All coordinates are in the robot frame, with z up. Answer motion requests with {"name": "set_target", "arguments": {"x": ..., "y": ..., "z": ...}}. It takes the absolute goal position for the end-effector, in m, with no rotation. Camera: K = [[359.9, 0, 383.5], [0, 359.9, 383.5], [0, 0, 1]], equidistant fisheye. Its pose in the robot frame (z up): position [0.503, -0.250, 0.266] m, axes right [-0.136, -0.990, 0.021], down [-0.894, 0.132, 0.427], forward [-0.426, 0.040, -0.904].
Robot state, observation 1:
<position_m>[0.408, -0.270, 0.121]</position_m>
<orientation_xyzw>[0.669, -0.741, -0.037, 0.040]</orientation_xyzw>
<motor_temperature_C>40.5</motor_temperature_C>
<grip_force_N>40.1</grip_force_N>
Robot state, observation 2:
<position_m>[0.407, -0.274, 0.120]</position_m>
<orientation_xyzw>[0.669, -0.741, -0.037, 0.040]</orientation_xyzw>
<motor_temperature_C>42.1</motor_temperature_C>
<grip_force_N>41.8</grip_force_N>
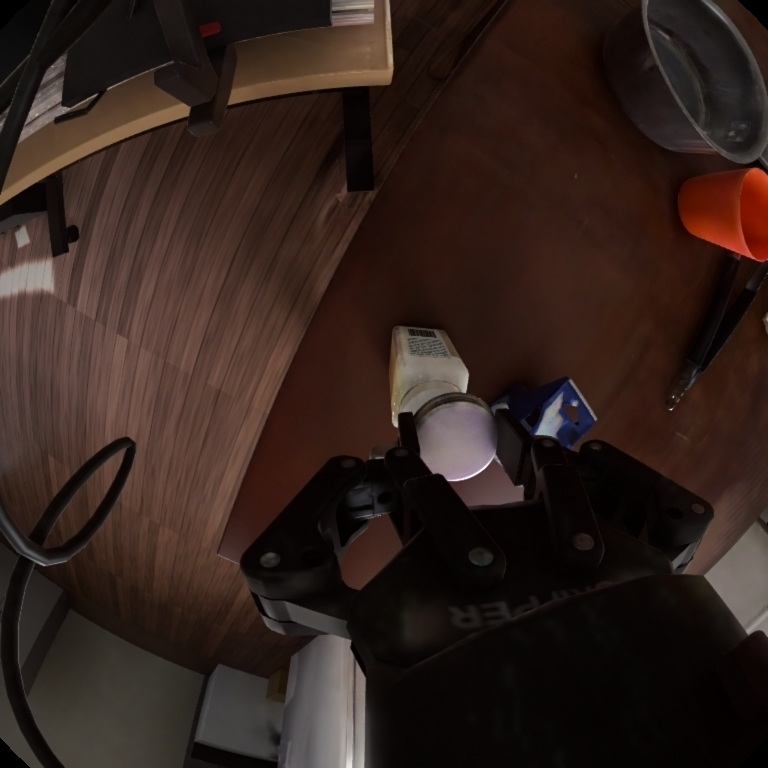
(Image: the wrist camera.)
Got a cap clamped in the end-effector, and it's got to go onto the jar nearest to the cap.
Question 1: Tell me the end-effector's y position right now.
-0.274
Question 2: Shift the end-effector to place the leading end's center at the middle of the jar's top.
{"name": "set_target", "arguments": {"x": 0.405, "y": -0.268, "z": 0.103}}
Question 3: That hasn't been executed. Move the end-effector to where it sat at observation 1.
{"name": "set_target", "arguments": {"x": 0.408, "y": -0.270, "z": 0.121}}
